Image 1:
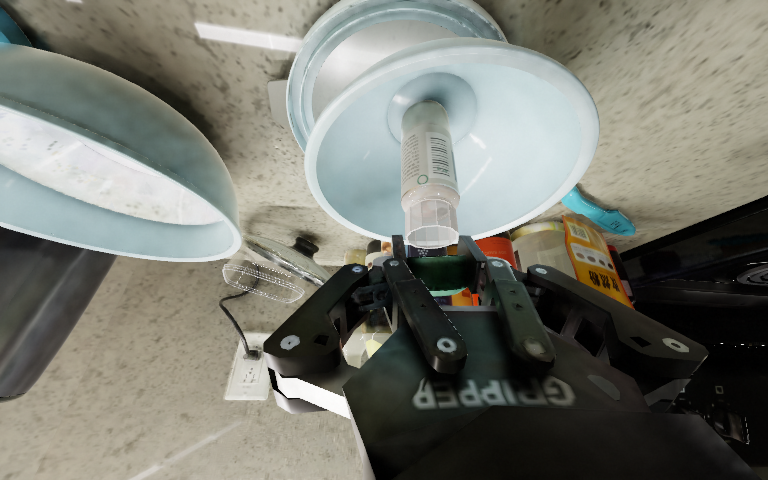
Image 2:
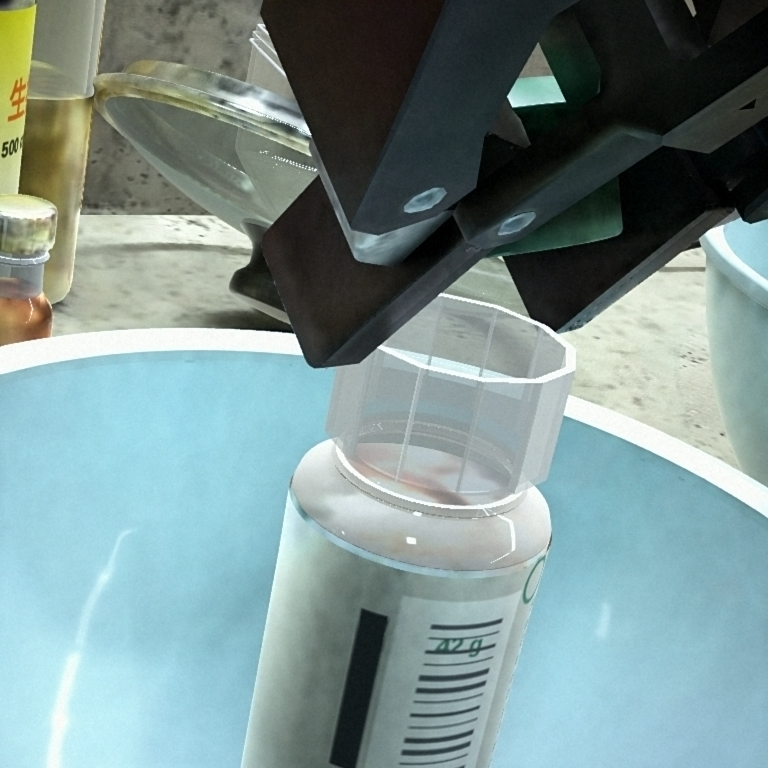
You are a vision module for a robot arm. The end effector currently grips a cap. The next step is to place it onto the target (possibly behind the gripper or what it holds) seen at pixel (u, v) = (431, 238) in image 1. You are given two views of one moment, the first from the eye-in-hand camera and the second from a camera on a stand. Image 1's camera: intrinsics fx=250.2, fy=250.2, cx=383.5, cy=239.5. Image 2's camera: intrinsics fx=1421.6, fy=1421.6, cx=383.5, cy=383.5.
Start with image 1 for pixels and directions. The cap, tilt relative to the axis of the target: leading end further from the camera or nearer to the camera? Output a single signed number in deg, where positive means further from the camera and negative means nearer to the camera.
-22
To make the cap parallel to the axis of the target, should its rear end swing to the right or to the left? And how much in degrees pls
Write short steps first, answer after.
Leading end at (432, 255)
20 mm back along its center line: (435, 287)
If it were straight, that would be at (434, 286)
The difference has a component of 0.5 px to the right
At about 1.67 px/mm, that's 0.5 / 1.67 = 0.3 mm
Its rear end leans asin(0.3 / 20) = 1° that way, so its leading end points to the left
Answer: Left, 1 degree
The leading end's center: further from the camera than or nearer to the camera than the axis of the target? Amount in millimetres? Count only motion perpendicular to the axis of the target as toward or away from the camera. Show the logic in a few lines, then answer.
Image 1: leading end at (432, 255), target at (431, 238)
Image 2: leading end at (482, 253), target at (462, 334)
Let g be the gap along the axis, d the offset away from image 1's camera, and s the offset to the right in image 1
s ≈ -0.1 mm
In image 1 it looks 11.1 mm out along the axis: 0.9 g + 0.44 d = 11.1
In image 2 it looks 0.3 mm across the axis (right is positive): -0.85 d - 0.53 s = 0.3
Solving: g = 12.5 mm, d = -0.3 mm
Answer: Nearer, 0.3 mm
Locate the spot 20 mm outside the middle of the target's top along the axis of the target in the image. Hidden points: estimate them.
(433, 267)
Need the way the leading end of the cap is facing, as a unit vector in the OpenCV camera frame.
[-0.06, -1.00, 0.07]
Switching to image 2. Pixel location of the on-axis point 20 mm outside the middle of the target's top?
(491, 202)
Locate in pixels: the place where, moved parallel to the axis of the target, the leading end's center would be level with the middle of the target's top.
(463, 334)
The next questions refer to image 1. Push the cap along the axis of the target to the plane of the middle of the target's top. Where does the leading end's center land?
(431, 237)
